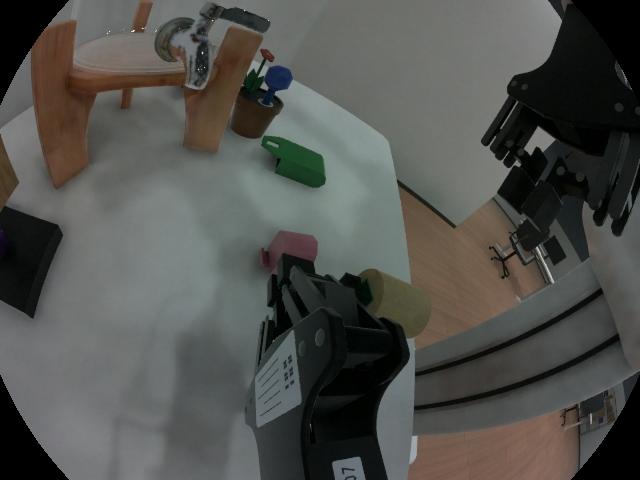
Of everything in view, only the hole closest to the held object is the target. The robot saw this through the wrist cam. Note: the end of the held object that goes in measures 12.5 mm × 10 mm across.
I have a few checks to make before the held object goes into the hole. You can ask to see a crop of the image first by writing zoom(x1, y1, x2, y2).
zoom(320, 220, 420, 320)
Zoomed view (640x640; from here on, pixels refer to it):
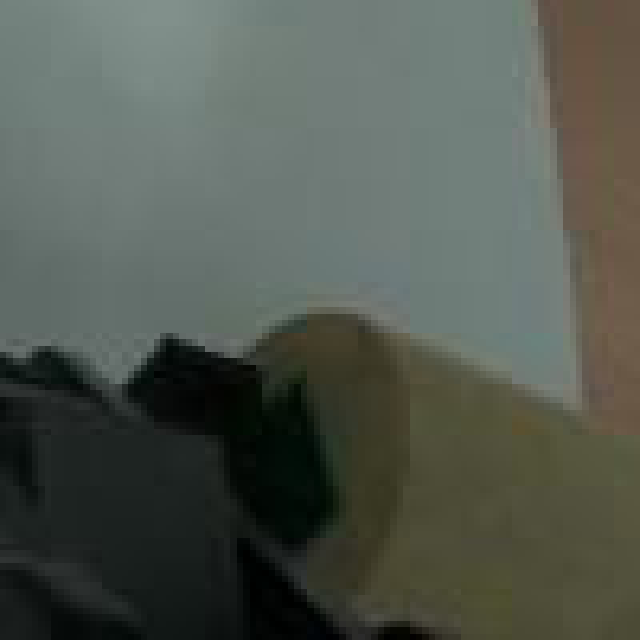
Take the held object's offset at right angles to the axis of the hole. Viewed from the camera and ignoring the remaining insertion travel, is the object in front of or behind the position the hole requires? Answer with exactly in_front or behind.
behind
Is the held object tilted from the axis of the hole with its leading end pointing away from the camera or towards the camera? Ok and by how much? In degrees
Towards, 3°
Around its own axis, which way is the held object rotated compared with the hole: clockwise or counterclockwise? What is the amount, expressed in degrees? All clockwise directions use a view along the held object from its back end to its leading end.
Clockwise, 7°
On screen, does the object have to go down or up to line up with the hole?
Down
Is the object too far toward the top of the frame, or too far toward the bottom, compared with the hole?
Too far toward the top
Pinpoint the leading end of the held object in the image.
(240, 445)
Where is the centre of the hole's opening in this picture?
(271, 490)
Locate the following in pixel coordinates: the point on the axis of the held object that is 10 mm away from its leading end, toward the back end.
(152, 416)
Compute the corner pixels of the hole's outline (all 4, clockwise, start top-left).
(298, 381), (337, 509), (242, 602), (213, 474)
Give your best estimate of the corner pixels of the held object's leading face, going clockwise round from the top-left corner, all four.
(261, 366), (277, 467), (217, 524), (206, 424)
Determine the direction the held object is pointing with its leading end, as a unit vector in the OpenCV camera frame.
[0.89, 0.35, 0.29]
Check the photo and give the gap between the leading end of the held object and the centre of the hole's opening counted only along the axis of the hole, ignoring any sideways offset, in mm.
2 mm
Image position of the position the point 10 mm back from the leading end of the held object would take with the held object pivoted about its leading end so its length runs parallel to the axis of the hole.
(155, 413)
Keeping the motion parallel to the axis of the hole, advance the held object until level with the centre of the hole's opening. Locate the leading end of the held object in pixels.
(258, 451)
